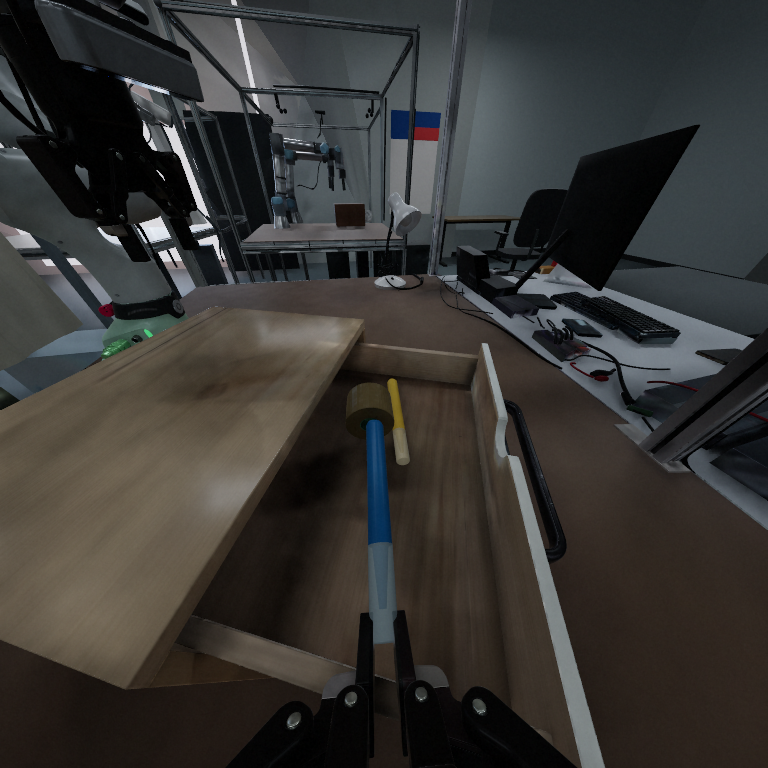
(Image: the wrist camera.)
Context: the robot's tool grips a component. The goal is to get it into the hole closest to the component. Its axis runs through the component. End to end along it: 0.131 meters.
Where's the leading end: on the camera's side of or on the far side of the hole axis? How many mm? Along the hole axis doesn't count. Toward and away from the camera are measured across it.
camera's side, 12.2 mm
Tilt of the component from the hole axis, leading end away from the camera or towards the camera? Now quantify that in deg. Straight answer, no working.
towards, 5 deg
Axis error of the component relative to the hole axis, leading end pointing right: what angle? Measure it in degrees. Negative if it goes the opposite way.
1
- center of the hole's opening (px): (370, 424)
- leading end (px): (374, 423)
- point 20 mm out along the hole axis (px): (370, 442)
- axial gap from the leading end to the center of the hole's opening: 9.2 mm
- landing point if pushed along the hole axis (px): (373, 415)
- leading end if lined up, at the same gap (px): (370, 432)
